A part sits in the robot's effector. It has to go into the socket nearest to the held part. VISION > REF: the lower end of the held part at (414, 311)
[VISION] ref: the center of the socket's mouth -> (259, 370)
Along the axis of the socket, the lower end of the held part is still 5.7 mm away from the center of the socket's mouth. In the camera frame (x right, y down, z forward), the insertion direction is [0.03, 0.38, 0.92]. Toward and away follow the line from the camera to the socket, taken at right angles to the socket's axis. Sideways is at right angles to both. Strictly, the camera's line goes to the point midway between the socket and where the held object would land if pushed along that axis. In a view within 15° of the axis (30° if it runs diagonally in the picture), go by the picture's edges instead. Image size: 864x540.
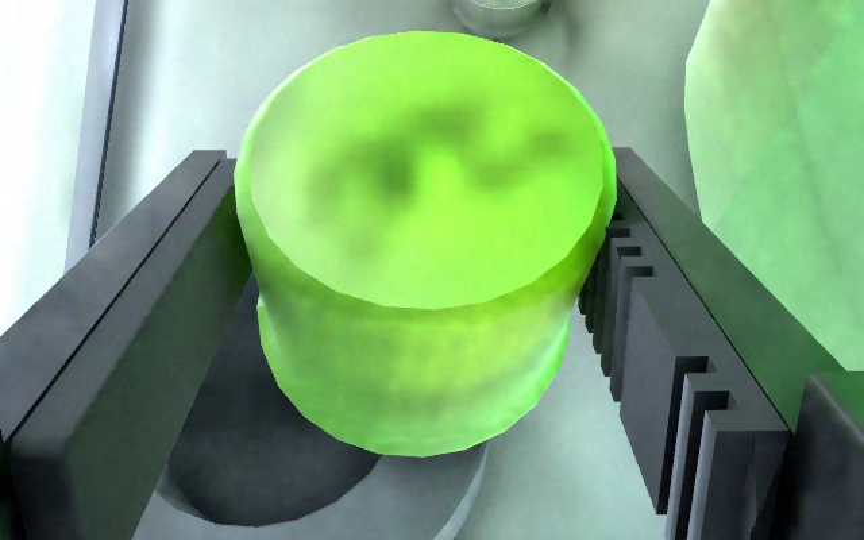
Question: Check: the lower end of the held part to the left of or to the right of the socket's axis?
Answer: Right

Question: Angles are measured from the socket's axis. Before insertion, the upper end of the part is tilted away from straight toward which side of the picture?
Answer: Right

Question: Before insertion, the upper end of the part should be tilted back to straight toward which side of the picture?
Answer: Left

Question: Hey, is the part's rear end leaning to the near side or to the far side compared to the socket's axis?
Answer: Far side
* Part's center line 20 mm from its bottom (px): (410, 220)
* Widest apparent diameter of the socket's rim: 307 px
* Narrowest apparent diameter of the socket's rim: 285 px
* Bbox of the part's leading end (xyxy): [261, 187, 566, 460]
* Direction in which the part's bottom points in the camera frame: [0.00, 0.50, 0.87]
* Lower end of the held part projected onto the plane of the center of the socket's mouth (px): (416, 326)
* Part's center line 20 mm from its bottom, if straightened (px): (404, 244)
